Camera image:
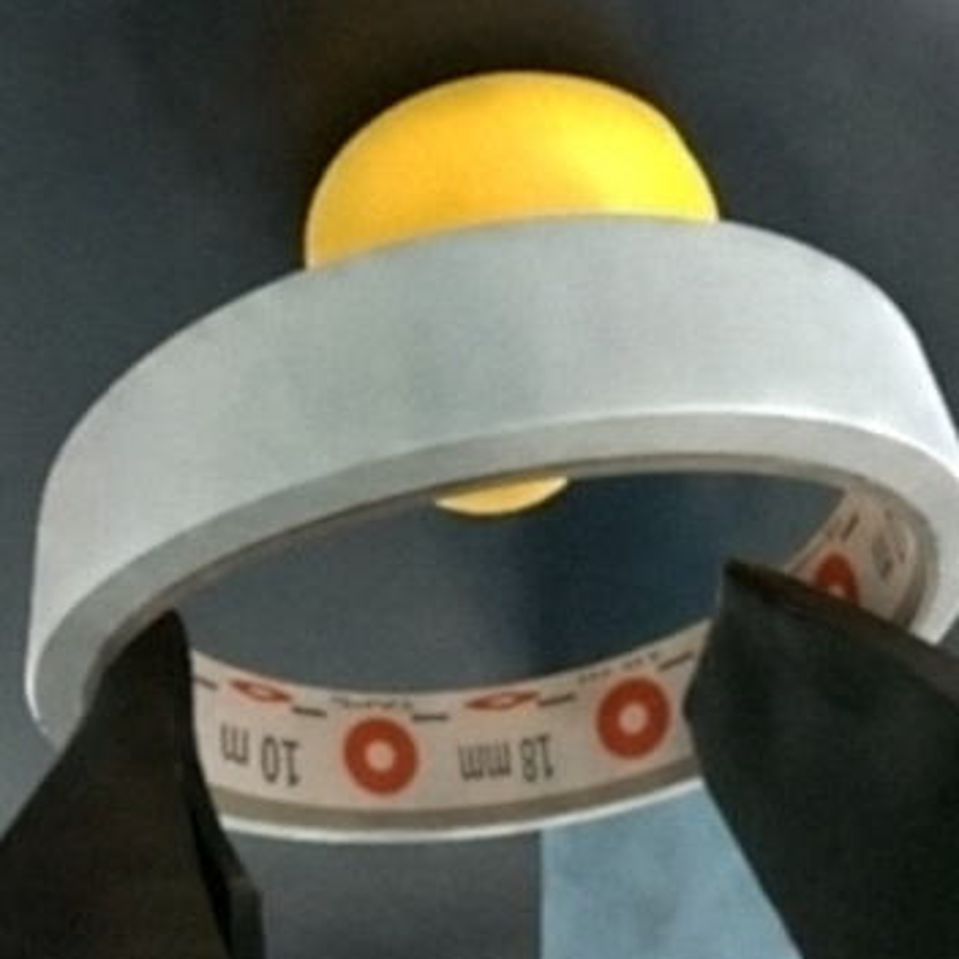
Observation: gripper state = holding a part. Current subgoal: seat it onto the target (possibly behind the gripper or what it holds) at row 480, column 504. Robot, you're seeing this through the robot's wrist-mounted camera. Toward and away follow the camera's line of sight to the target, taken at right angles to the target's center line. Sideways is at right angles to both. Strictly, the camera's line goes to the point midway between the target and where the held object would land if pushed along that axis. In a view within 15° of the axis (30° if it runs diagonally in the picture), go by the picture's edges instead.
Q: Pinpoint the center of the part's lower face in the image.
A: x=494, y=533

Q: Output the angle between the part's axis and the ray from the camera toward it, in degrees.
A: 60

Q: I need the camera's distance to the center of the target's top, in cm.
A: 12.4 cm

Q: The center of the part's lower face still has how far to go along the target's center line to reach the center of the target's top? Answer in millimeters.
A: 4.3 mm

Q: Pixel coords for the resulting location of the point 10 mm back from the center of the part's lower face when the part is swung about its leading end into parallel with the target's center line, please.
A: x=512, y=620

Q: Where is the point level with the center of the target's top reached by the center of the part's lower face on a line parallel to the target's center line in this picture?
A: x=487, y=498

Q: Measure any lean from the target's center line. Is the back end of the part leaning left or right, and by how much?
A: Left, 3°

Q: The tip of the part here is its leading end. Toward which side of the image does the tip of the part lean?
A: Right

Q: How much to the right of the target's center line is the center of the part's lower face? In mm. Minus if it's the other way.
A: -2.1

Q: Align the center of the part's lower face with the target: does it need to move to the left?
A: No

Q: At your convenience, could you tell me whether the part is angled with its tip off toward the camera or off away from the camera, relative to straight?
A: Toward

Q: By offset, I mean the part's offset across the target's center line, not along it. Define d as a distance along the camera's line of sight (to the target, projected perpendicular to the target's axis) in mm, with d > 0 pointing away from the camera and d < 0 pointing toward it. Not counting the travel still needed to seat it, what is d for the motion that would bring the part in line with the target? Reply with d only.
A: -2.4

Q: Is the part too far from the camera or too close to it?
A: Too far from the camera, by 2.4 mm.
